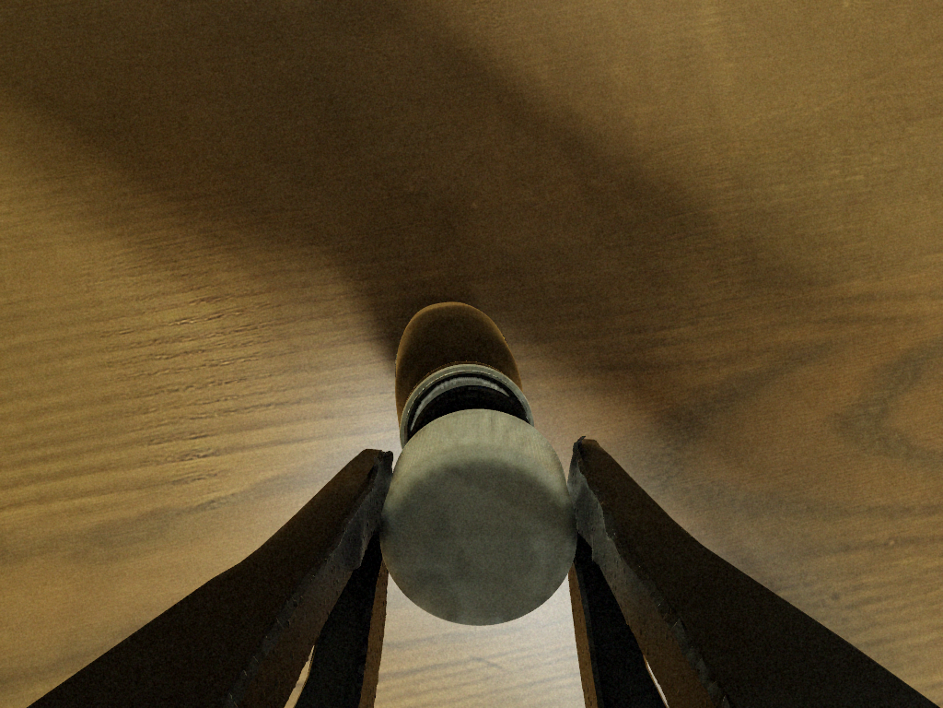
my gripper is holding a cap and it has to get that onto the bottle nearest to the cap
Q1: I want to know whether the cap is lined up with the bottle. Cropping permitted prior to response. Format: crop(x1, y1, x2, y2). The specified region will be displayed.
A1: crop(300, 310, 610, 620)
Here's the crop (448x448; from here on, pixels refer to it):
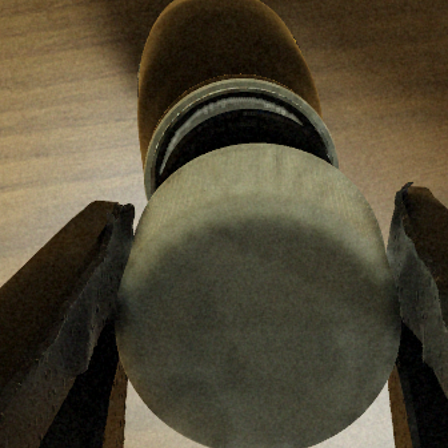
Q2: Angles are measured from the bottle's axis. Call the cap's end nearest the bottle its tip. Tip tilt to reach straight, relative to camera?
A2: 5° away from the camera.
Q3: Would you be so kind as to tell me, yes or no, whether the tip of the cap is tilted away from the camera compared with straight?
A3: No
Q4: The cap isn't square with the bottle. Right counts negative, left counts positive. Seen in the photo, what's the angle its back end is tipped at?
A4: 6°
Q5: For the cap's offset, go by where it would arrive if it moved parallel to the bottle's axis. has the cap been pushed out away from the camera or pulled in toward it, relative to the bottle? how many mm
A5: pushed out away from the camera, 3.6 mm
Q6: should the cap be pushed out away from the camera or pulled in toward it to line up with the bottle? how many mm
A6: pulled in toward the camera, 3.6 mm
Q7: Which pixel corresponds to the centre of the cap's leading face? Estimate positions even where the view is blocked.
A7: (258, 262)
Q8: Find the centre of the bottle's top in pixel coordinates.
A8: (248, 198)
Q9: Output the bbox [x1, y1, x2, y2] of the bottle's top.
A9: [157, 109, 338, 285]
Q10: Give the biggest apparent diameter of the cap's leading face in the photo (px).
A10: 252 px
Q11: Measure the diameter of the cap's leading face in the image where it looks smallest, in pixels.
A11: 232 px
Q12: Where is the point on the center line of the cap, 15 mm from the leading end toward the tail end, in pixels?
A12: (257, 330)
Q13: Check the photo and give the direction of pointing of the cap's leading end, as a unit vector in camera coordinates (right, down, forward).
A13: [0.01, -0.21, 0.98]
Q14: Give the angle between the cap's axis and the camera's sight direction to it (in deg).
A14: 26 deg
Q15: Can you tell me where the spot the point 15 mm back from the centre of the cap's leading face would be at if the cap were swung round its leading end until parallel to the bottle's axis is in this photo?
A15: (271, 315)
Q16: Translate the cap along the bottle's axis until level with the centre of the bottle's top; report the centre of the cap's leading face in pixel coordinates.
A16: (248, 225)
